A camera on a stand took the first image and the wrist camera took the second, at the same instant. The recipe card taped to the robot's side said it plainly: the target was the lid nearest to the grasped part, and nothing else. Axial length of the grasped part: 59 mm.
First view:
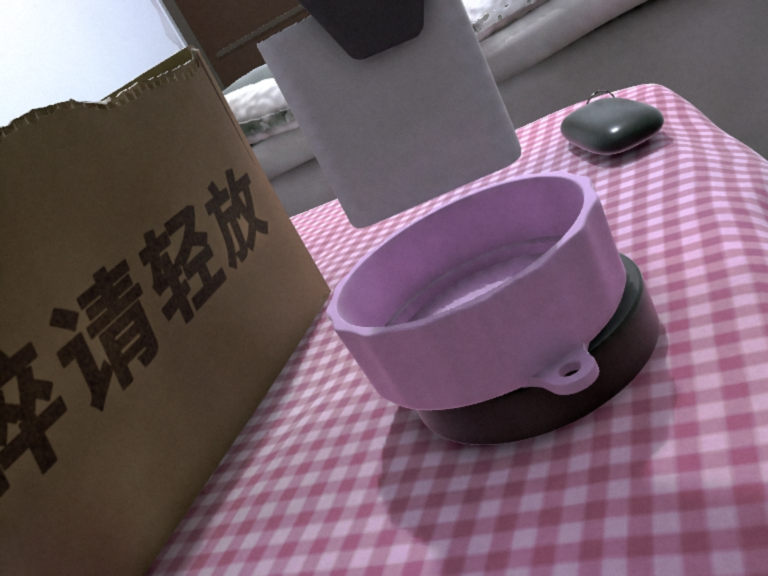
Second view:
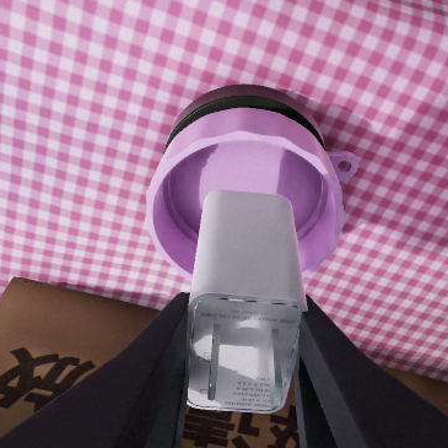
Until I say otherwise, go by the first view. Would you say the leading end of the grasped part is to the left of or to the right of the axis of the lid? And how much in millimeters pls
right, 3.0 mm

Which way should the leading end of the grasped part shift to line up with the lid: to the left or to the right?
left

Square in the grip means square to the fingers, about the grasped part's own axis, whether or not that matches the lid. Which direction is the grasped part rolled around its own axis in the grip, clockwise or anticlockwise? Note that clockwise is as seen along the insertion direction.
clockwise

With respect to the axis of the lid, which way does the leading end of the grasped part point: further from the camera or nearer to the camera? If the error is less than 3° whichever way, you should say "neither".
neither

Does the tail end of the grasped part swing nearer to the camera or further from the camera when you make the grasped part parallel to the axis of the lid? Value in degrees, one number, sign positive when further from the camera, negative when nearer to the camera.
1

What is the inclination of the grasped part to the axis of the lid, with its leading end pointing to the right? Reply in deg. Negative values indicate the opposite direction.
-1

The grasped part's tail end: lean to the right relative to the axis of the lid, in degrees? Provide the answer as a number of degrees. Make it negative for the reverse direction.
1

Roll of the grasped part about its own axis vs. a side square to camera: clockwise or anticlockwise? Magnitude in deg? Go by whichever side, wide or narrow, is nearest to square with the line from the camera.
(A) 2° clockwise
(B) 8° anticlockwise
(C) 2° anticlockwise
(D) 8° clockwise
D
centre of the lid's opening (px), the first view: (454, 246)
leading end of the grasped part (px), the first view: (436, 182)
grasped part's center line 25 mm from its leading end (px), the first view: (389, 79)
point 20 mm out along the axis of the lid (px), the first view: (417, 172)
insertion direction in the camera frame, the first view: [0.45, 0.82, 0.35]
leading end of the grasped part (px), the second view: (242, 244)
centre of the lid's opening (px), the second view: (244, 222)
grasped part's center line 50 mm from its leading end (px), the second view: (240, 383)
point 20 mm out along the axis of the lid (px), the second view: (244, 260)
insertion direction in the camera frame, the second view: [0.01, -0.55, 0.83]
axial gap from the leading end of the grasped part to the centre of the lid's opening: 15.8 mm
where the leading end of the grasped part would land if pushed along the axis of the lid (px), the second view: (243, 215)
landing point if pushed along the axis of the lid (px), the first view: (465, 240)

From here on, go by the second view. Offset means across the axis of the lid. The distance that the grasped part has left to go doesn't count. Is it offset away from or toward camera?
Toward

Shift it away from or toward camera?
Away
